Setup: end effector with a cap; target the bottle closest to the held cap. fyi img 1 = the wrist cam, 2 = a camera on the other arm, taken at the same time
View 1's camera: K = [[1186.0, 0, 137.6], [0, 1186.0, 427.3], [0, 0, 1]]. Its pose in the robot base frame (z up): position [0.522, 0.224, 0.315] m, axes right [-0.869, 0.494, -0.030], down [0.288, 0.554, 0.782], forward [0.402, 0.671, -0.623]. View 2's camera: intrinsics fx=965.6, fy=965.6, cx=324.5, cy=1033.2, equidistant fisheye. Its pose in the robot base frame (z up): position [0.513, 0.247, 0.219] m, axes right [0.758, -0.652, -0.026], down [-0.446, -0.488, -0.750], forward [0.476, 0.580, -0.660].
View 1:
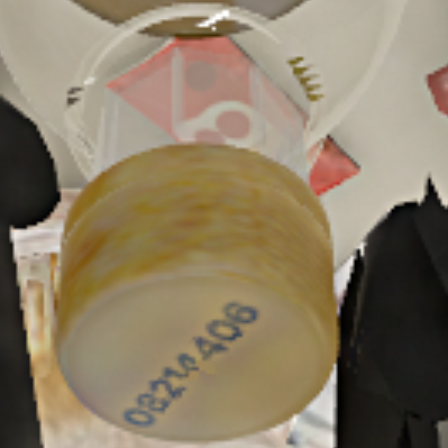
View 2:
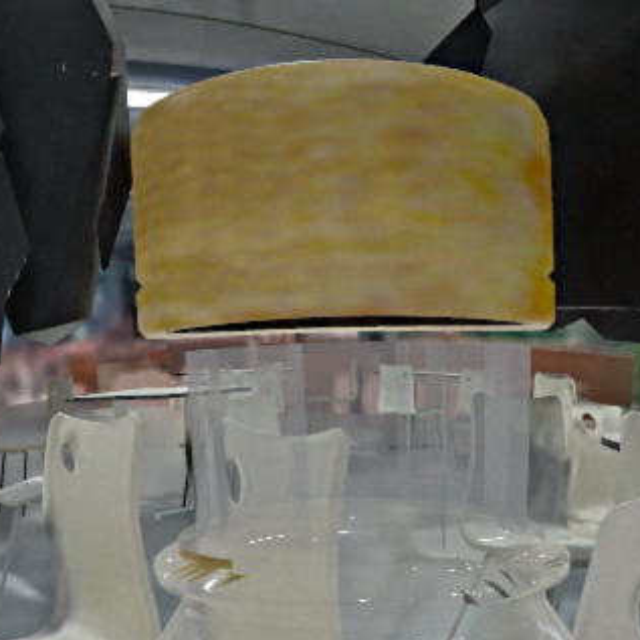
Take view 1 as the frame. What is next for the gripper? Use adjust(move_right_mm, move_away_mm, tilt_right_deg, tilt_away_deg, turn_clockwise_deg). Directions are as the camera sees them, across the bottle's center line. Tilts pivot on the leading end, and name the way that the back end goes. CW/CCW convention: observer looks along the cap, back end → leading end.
adjust(0.3, -3.3, 0, -2, 0)
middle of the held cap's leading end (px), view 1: (195, 245)
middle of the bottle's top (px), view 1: (198, 215)
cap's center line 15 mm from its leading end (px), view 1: (196, 350)
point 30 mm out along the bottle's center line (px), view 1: (198, 435)
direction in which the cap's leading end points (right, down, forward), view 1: [0.03, -0.80, 0.60]
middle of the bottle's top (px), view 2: (355, 340)
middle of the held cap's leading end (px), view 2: (346, 325)
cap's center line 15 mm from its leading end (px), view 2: (339, 135)
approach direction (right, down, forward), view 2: [0.03, 0.75, 0.66]
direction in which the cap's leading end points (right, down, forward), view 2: [0.04, 0.77, 0.64]
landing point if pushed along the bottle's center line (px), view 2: (347, 340)
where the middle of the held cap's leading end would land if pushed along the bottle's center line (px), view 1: (195, 238)

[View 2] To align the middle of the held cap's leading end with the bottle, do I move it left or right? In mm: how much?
right, 0.6 mm
